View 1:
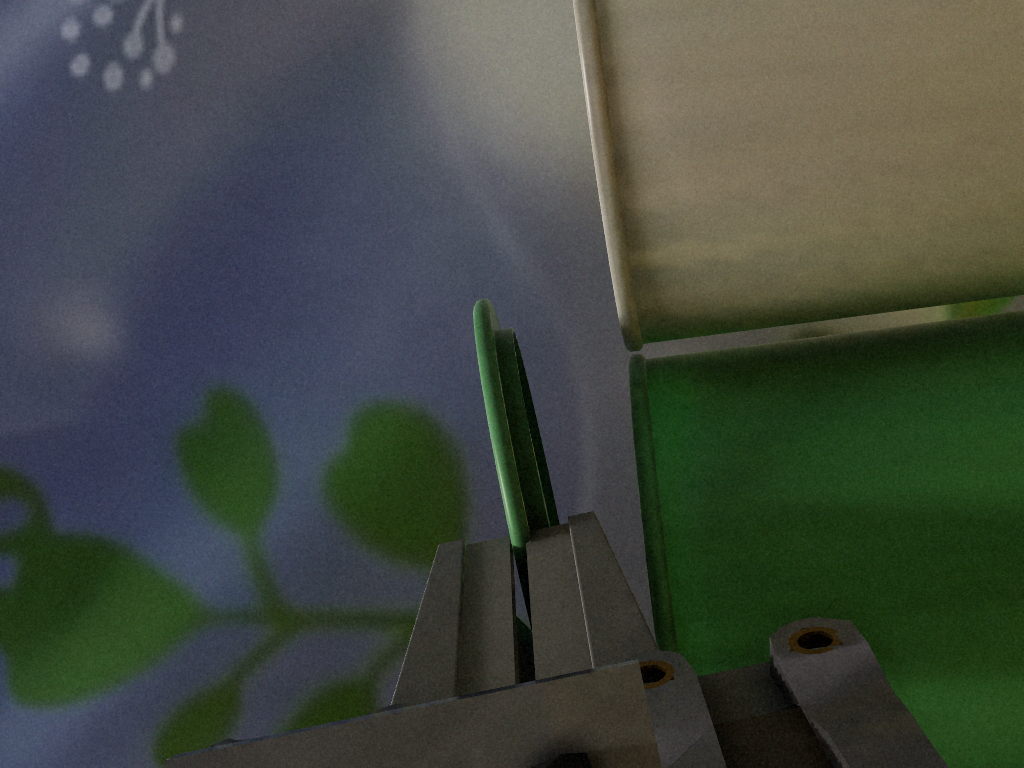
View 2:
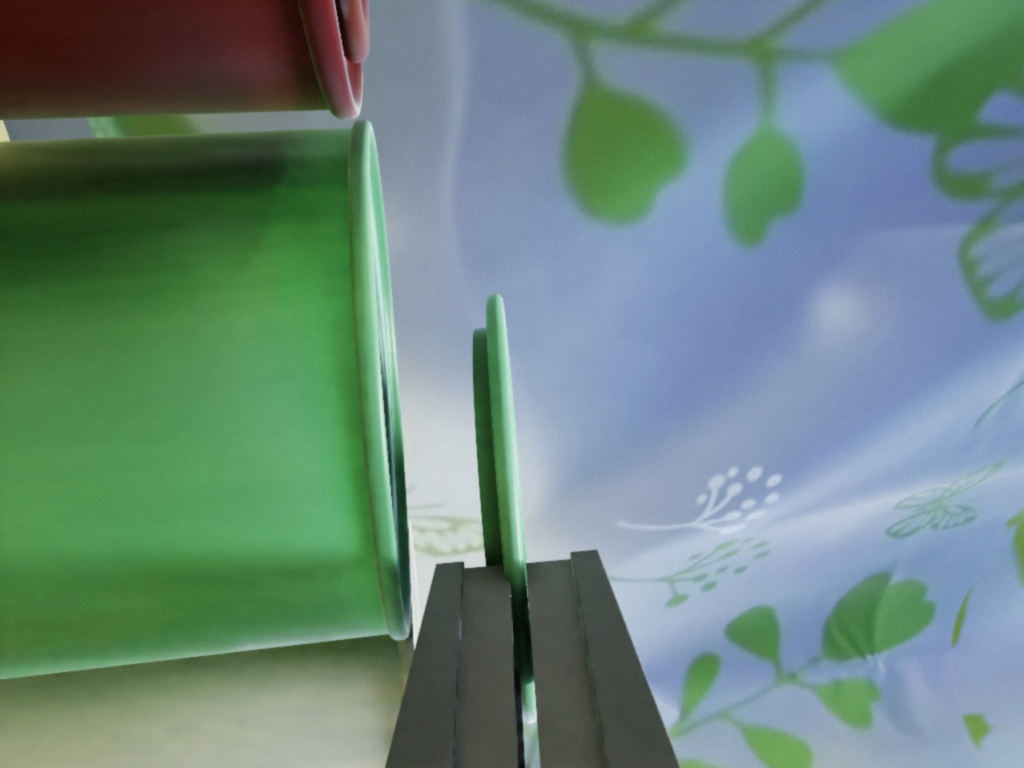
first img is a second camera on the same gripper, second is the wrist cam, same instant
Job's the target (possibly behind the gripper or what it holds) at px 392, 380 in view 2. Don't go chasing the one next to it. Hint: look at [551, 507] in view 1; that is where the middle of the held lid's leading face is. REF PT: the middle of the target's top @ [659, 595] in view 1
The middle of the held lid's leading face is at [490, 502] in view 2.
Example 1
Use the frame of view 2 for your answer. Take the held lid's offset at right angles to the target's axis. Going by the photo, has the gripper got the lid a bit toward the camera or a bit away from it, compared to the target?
A bit away from the camera, 3 mm.
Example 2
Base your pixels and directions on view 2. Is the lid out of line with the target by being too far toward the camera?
No
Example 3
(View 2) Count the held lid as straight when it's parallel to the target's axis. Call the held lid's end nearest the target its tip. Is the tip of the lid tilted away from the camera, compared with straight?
Yes
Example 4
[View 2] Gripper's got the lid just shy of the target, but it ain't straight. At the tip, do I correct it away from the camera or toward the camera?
Toward
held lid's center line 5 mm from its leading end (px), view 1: [527, 512]
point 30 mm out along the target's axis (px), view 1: [520, 609]
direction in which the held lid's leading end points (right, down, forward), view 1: [0.98, -0.21, -0.04]
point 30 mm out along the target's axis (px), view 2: [533, 370]
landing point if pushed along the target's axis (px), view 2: [402, 510]
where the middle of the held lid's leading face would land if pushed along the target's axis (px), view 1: [644, 496]
